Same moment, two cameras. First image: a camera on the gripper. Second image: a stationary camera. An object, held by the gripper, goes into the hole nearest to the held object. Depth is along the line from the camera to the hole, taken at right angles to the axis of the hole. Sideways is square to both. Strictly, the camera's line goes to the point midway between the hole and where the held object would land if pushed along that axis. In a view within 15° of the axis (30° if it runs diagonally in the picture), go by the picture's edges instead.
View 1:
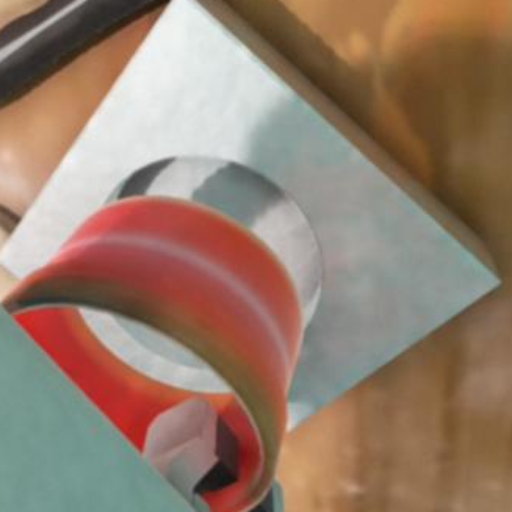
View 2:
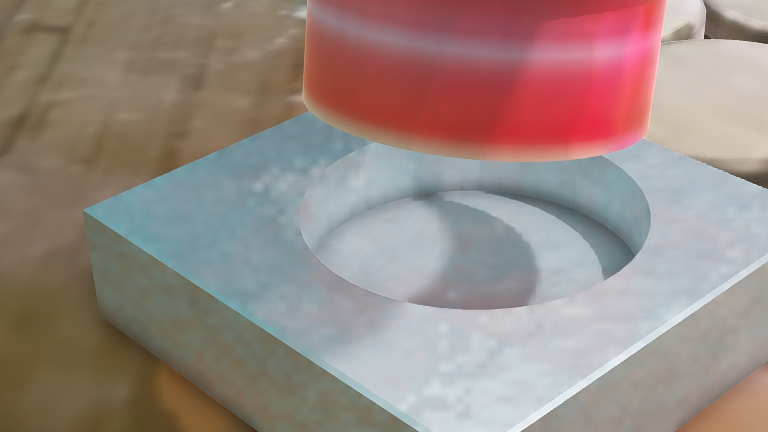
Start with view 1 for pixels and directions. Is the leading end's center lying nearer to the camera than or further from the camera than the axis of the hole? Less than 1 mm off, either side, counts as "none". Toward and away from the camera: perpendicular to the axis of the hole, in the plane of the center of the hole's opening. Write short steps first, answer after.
View 1: leading end at (177, 306), hole at (199, 271)
View 2: leading end at (474, 105), hole at (473, 208)
Let g be the gap along the axis, d the offset away from view 1's camera, and s the offset to the right in view 1
s ≈ -0.6 mm
In view 1 it looks 10.7 mm out along the axis: 0.48 g + 0.87 d = 10.7
In view 2 it looks 19.6 mm out along the axis: 0.86 g + 0.45 d + 0.27 s = 19.6
Solving: g = 23.3 mm, d = -0.5 mm
=> none
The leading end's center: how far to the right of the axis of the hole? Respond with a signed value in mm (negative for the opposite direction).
-0.6
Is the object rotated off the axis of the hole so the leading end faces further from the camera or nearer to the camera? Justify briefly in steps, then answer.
If it were straight, the object would be seen about 33° from end-on
It's seen about 45° from end-on
Its tail end leans 45 - 33 = 12° further from the camera, so its leading end points nearer to the camera
=> Nearer
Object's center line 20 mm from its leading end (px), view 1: (149, 358)
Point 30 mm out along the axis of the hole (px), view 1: (171, 321)
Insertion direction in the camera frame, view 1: [0.30, -0.45, 0.84]
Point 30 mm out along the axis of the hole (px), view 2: (474, 72)
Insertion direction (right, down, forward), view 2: [0.03, 0.85, 0.52]
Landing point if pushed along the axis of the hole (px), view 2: (474, 211)
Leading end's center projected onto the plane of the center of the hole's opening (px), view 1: (199, 268)
